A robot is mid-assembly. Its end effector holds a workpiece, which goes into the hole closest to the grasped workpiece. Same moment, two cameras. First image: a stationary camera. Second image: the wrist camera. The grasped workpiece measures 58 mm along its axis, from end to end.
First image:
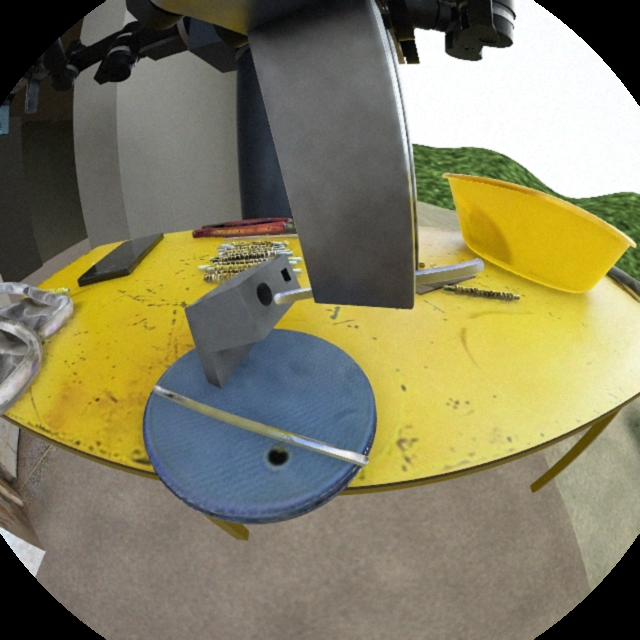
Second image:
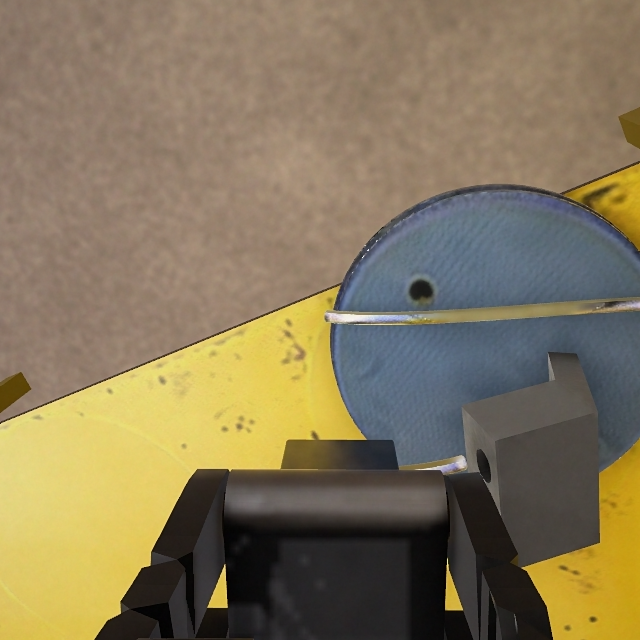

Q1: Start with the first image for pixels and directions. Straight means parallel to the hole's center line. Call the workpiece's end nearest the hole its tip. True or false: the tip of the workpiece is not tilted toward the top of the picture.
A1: False
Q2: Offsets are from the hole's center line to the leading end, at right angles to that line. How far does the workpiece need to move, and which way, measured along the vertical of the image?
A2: 2.6 mm toward the top
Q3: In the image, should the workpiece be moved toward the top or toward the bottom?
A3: Top
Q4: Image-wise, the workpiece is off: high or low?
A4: Low
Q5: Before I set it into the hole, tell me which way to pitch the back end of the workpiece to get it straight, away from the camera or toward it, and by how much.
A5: Away from the camera by 5°
